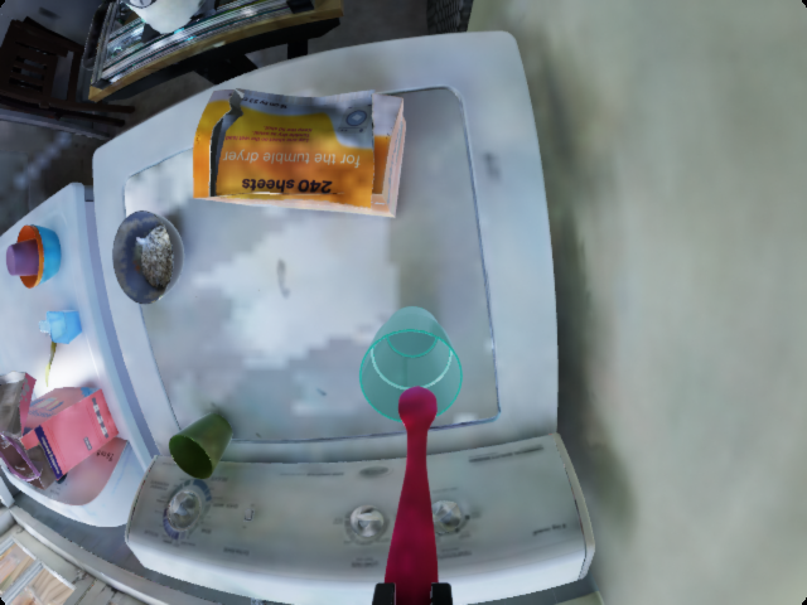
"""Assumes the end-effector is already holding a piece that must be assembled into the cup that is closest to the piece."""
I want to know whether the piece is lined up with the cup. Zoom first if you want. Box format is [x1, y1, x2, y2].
[280, 240, 560, 520]
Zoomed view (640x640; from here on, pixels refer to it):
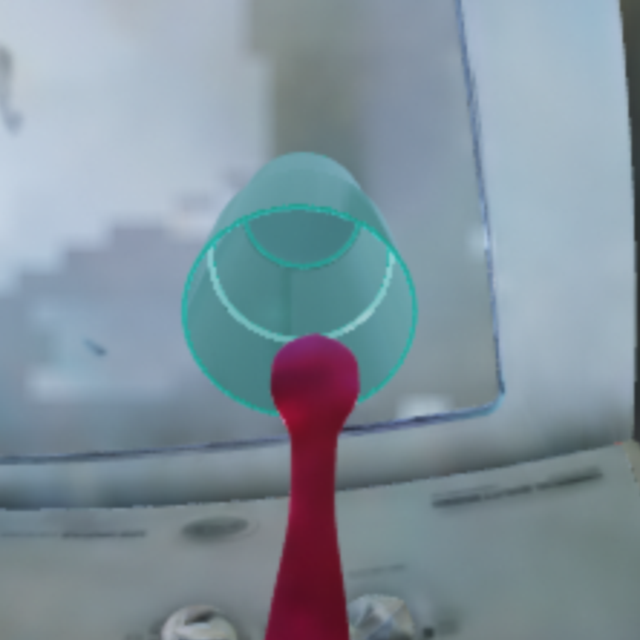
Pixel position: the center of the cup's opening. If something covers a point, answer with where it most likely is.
[299, 318]
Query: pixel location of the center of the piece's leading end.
[316, 336]
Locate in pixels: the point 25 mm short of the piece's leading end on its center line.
[314, 384]
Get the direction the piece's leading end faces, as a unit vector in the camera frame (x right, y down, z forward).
[0.05, -0.32, 0.95]
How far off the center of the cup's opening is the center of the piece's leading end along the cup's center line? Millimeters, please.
Unclear at this size: roughly 24 to 54 mm. A closer look would help.
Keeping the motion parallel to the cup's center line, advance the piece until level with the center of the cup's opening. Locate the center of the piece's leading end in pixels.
[316, 285]
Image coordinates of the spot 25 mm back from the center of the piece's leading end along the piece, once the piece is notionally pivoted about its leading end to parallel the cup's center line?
[316, 375]
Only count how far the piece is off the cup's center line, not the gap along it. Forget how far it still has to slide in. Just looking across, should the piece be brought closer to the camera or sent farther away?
farther away
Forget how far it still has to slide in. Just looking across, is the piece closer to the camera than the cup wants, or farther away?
closer
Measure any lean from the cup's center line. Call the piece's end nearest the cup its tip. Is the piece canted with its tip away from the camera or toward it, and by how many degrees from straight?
Tip toward the camera, 7°
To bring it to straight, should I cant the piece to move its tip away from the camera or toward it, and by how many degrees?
Tip away from the camera, 7°
